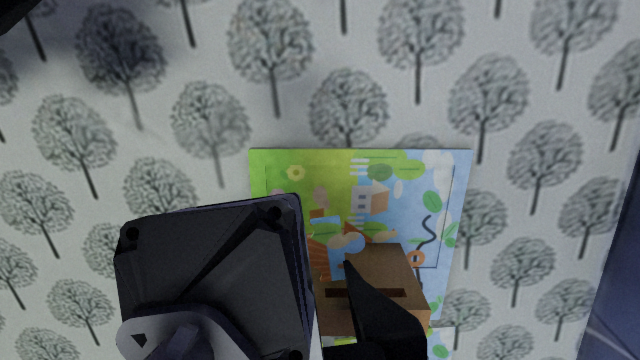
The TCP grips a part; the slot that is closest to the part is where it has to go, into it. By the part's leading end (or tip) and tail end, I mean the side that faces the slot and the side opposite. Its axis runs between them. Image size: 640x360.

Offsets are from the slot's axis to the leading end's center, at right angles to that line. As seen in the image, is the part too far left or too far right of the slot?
Too far left
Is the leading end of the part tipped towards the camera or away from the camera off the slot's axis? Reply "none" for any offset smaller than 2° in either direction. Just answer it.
away
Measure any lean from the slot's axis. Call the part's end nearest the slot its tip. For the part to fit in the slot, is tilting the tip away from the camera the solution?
No
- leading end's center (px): (311,282)
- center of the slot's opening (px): (365,292)
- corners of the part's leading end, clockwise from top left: (275,285), (347,277), (347,279), (275,288)
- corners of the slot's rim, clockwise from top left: (324,288), (403,288), (407,297), (325,297)
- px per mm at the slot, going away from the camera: 1.2
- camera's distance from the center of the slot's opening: 20.2 cm
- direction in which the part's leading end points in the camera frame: [0.11, 0.90, 0.42]
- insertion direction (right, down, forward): [-0.03, 0.92, 0.38]
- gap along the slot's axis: 6 mm
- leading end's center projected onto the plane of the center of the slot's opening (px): (311,291)
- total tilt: 8°
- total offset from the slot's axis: 32 mm
